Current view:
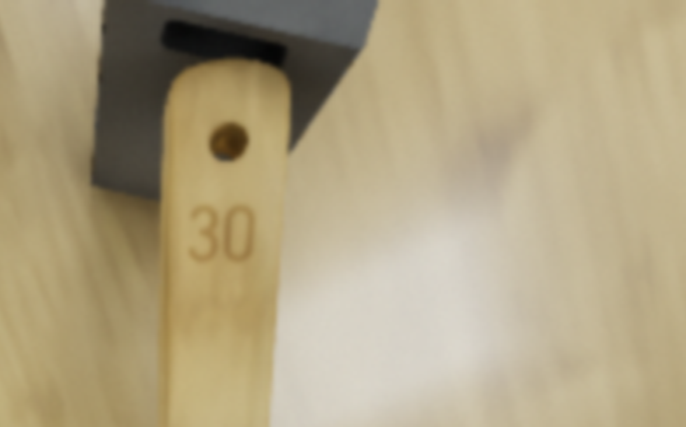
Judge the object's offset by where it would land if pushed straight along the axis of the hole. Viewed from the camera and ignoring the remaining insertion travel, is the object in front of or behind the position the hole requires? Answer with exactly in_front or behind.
behind
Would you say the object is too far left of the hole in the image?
No
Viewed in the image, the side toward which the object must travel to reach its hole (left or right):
Left
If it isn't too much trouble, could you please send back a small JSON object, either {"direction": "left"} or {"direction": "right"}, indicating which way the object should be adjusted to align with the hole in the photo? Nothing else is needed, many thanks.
{"direction": "left"}
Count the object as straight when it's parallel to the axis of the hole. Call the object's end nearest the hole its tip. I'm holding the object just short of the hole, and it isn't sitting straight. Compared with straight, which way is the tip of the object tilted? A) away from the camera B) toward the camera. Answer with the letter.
A
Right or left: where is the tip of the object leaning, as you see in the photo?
left
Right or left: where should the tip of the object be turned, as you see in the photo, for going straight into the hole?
right
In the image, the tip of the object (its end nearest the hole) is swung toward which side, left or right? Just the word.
left
